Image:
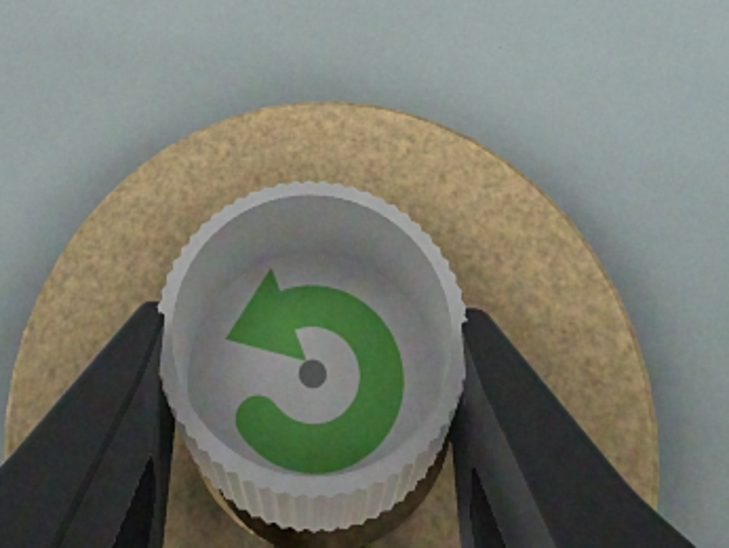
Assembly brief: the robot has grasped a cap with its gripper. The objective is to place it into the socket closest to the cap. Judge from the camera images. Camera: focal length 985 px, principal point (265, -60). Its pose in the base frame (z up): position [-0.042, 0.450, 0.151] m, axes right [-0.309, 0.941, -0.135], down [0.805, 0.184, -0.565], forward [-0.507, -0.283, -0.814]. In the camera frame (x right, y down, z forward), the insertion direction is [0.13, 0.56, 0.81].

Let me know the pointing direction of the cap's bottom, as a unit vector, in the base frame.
[0.14, -0.05, -0.99]
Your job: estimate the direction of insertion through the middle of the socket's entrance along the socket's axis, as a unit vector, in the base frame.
[0.00, 0.00, -1.00]
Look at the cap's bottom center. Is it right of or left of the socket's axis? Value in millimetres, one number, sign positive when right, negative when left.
0.3
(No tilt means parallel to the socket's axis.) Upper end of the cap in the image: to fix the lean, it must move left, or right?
left
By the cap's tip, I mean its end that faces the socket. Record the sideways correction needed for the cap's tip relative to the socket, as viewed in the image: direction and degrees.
Right, 5°
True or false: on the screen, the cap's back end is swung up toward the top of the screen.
True
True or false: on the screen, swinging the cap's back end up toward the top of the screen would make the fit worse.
True
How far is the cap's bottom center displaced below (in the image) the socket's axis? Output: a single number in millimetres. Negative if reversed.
-0.3
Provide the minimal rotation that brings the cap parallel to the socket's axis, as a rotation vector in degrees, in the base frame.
[3, 8, 0]
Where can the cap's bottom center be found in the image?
(312, 379)
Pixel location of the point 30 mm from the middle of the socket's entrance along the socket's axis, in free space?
(287, 336)
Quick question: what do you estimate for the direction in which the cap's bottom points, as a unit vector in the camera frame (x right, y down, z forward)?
[0.04, 0.67, 0.74]
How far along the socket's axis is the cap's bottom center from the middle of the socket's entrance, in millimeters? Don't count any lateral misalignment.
Hard to tell from nearly end-on: about 1 to 15 mm. A side view would help.
